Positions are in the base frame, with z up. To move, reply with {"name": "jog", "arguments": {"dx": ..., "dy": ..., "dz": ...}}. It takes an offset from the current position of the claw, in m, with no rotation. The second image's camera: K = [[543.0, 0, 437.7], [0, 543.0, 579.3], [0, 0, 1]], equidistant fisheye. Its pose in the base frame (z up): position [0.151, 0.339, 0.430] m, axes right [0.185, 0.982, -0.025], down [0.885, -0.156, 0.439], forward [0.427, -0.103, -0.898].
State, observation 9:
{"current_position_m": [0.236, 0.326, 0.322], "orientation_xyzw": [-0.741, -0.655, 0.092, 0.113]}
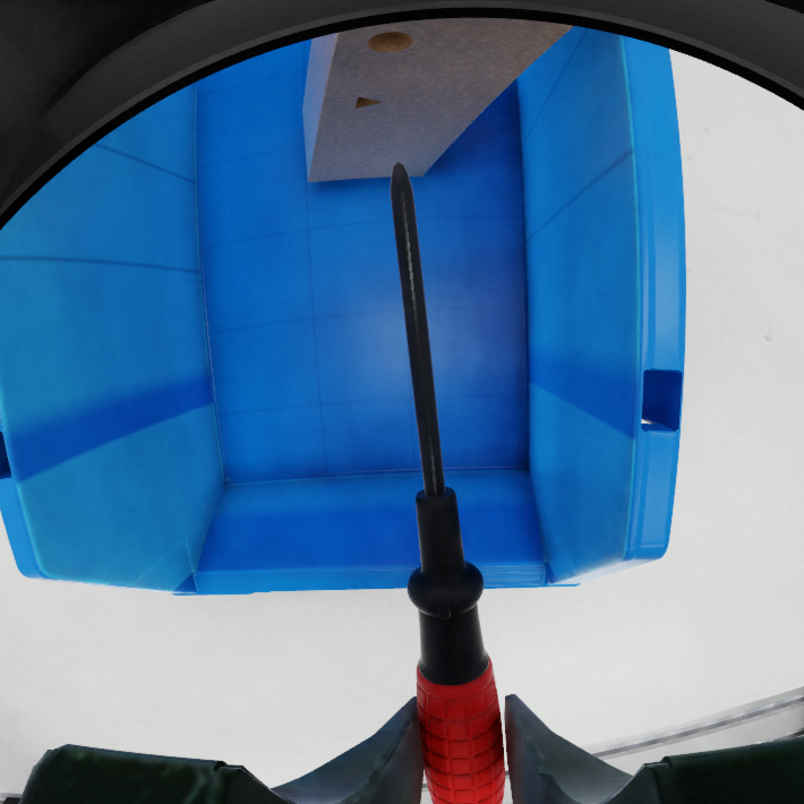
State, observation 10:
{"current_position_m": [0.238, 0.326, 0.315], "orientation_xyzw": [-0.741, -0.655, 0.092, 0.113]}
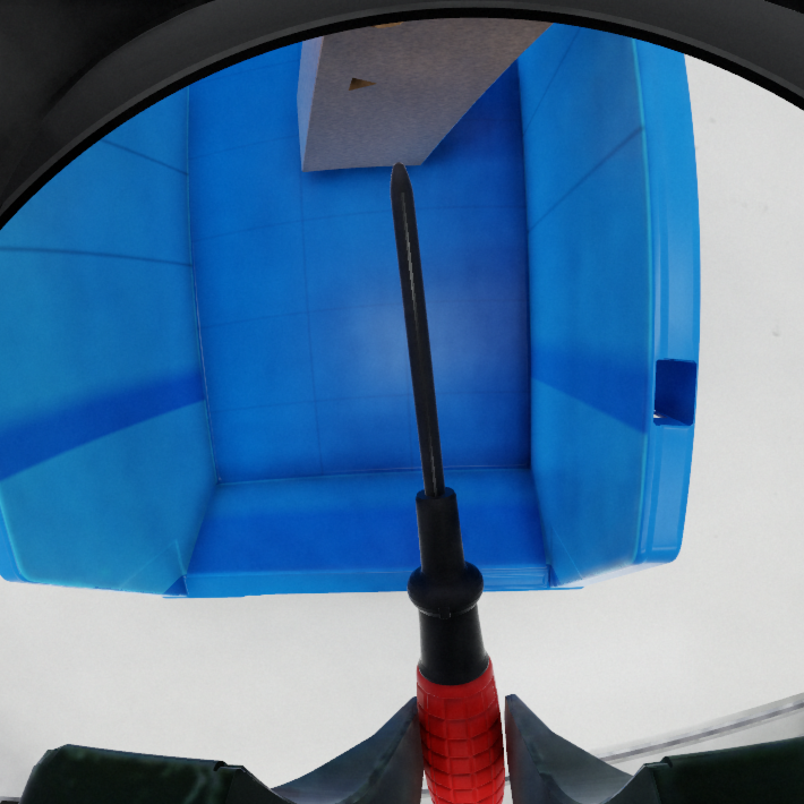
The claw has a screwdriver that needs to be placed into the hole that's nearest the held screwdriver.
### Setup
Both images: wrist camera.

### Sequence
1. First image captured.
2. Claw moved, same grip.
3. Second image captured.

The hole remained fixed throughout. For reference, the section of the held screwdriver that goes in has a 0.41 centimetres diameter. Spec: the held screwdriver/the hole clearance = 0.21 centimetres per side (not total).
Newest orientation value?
[-0.741, -0.655, 0.092, 0.113]

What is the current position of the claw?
[0.238, 0.326, 0.315]

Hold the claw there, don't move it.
{"name": "jog", "arguments": {"dx": 0.000, "dy": 0.000, "dz": 0.000}}
